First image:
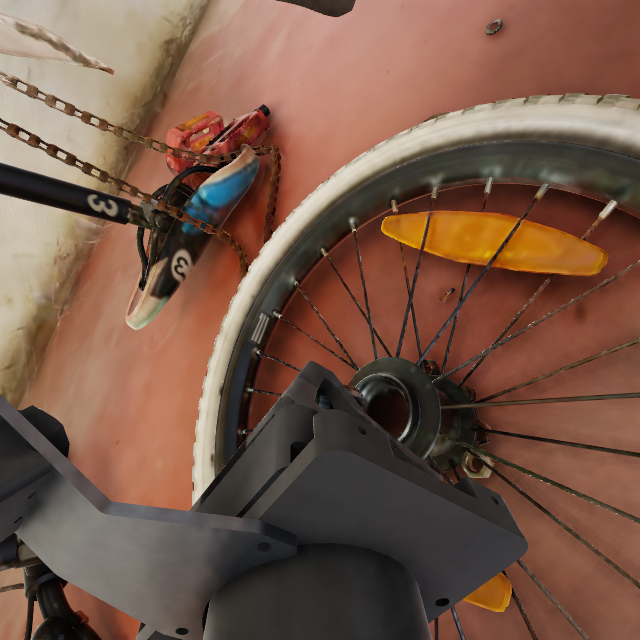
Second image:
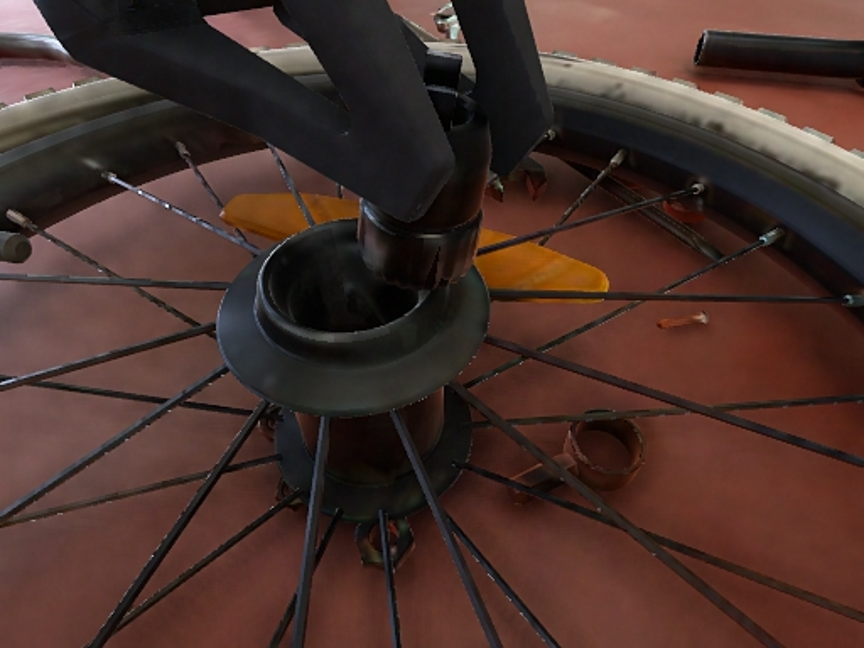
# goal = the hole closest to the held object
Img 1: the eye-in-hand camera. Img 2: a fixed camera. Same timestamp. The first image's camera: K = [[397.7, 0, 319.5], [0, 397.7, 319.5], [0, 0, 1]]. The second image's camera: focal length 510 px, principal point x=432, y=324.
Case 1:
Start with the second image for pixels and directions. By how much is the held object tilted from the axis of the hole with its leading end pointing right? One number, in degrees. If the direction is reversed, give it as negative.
-7
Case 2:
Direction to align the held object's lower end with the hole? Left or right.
Left
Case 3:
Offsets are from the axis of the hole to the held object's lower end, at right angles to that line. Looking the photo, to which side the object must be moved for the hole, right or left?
Left
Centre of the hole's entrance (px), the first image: x=376, y=411
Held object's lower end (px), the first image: x=351, y=410
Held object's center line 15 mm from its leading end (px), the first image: x=330, y=406
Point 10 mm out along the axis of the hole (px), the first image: x=365, y=409
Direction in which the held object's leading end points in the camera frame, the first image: [0.73, 0.27, 0.63]
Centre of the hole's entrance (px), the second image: x=350, y=269
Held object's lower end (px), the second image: x=415, y=256
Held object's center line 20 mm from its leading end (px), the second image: x=427, y=168
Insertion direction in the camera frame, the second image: [0.00, 0.68, 0.73]
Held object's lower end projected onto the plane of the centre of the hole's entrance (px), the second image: x=415, y=266
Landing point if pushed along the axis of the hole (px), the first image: x=354, y=410
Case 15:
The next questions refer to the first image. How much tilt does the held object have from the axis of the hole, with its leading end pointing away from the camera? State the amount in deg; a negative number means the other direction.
-7
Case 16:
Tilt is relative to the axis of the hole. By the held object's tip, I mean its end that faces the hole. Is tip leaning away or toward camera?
toward
